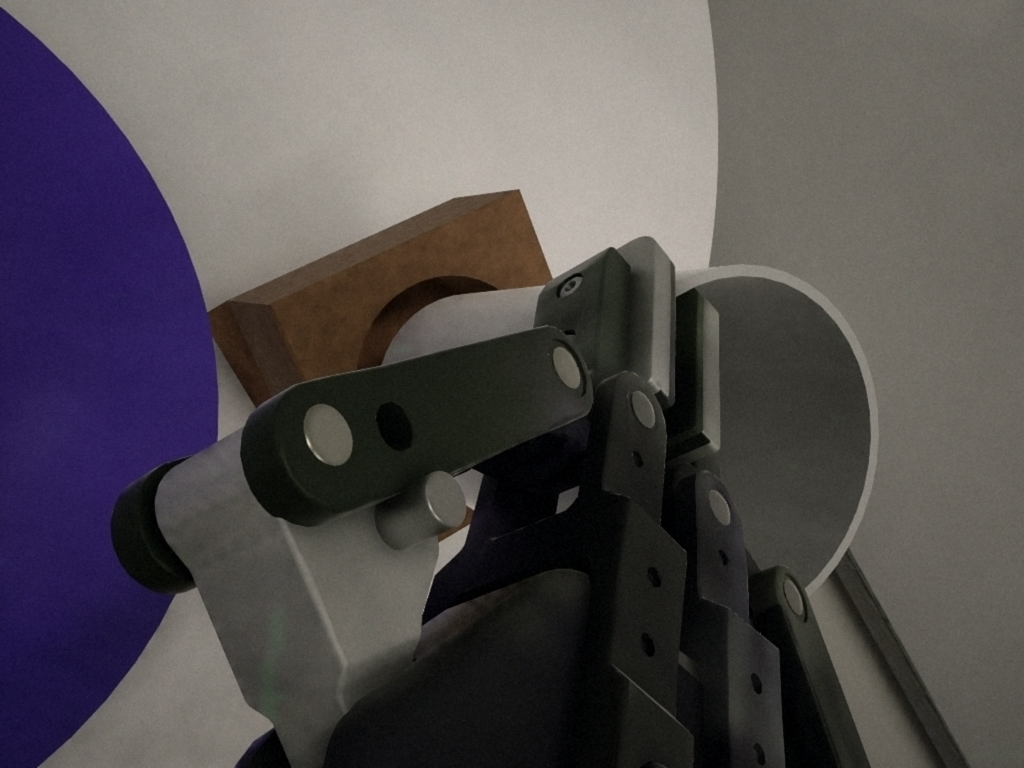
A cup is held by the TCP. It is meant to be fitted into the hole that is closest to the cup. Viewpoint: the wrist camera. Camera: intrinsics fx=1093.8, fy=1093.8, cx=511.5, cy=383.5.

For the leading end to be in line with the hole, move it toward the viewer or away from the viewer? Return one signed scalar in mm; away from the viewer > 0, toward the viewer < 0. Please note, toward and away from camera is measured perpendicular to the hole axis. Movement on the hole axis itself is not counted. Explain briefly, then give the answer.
Leading end at (469, 391), hole at (452, 377)
Gap along the axis ≈ 20.2 mm
Pushed straight in, it lands at (438, 384)
Its miss has a component of 11.8 px toward the viewer
Scale that way ≈ 3.22 px/mm
Offset = 11.8 / 3.22 = 3.7 mm
Final answer: 3.7

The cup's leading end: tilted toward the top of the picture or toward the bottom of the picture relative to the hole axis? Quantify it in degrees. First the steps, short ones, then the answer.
Leading end at (469, 391)
50 mm back along its center line: (562, 413)
If it were straight, that would be at (564, 413)
The difference has a component of 0.2 px toward the top of the picture
At about 4.43 px/mm, that's 0.2 / 4.43 = 0.0 mm
Its rear end leans asin(0.0 / 50) = 0° that way
Final answer: 0 degrees

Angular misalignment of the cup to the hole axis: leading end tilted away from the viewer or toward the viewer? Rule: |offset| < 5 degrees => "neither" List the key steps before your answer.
If it were straight, the cup would be seen about 26° from end-on
It's seen about 26° from end-on
Its rear end leans 26 - 26 = 0°
Final answer: neither

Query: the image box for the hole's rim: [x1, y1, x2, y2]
[356, 275, 540, 476]

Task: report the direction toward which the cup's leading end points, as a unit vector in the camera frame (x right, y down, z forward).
[-0.46, -0.09, 0.89]
